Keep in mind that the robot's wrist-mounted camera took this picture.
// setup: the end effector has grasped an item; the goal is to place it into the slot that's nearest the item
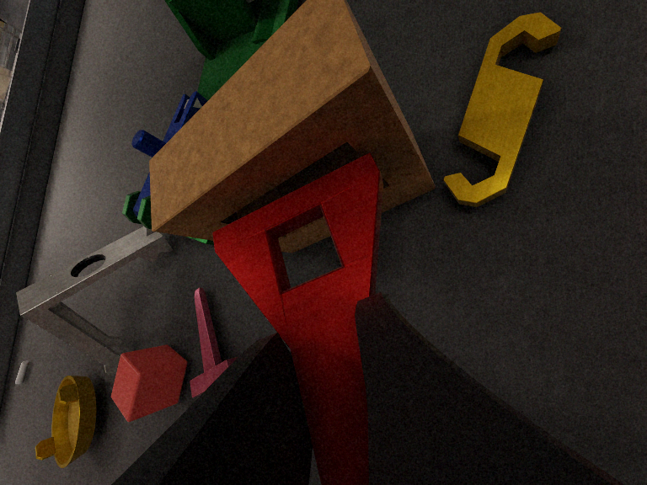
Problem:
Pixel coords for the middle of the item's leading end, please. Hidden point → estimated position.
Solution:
[290, 200]

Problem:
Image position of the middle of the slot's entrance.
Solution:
[281, 192]

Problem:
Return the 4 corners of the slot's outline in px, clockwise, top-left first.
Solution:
[219, 222], [347, 141], [359, 154], [237, 226]

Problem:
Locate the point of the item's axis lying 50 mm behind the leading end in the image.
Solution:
[337, 351]

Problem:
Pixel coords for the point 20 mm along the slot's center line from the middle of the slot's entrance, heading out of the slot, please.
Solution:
[292, 242]

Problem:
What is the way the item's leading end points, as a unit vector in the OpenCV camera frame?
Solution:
[-0.29, -0.85, 0.43]

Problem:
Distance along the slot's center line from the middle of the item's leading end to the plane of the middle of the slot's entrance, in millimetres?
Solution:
7 mm

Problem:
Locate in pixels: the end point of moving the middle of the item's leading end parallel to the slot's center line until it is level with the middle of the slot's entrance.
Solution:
[287, 183]

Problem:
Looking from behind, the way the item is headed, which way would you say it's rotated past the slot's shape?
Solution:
Clockwise.

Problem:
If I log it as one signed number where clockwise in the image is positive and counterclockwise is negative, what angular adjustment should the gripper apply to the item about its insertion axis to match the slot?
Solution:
-15°

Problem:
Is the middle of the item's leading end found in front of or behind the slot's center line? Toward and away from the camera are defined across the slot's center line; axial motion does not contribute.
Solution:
in front

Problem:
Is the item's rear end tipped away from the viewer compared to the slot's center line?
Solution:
no

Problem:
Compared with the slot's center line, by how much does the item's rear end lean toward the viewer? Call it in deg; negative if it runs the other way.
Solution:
9
